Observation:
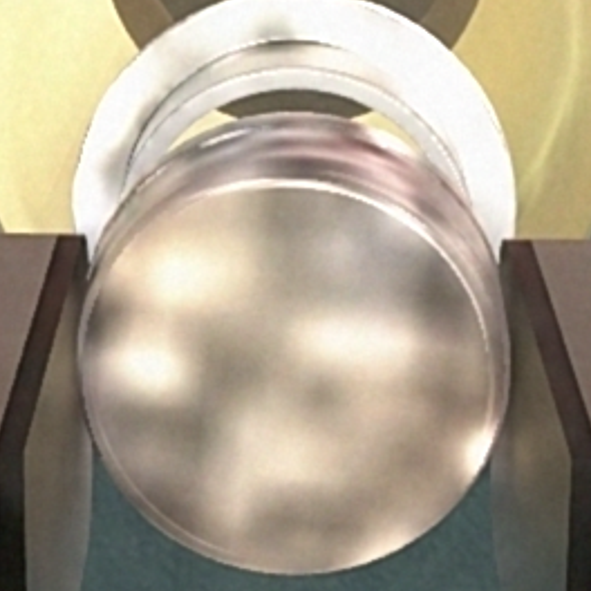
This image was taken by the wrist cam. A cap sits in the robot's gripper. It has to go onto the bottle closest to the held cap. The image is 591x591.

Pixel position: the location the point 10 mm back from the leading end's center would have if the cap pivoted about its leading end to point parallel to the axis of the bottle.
(294, 358)
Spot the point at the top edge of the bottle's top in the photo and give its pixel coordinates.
(295, 64)
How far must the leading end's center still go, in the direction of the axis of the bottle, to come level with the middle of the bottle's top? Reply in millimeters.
Hard to tell from nearly end-on: about 0 to 8 mm. A side view would settle it.
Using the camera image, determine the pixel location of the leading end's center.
(293, 315)
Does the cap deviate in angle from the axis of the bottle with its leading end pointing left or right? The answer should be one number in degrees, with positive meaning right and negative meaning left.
0.7
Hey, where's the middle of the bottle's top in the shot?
(294, 246)
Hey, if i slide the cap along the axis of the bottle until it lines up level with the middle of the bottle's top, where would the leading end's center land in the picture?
(293, 301)
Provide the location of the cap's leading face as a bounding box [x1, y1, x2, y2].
[84, 110, 504, 512]
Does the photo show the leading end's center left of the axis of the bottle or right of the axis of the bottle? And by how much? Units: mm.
Left, 0.1 mm
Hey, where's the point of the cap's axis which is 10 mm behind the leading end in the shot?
(293, 363)
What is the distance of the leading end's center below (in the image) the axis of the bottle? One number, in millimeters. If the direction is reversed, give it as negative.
3.8
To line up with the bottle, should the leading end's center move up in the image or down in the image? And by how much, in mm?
Up, 3.8 mm
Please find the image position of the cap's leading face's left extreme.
(84, 313)
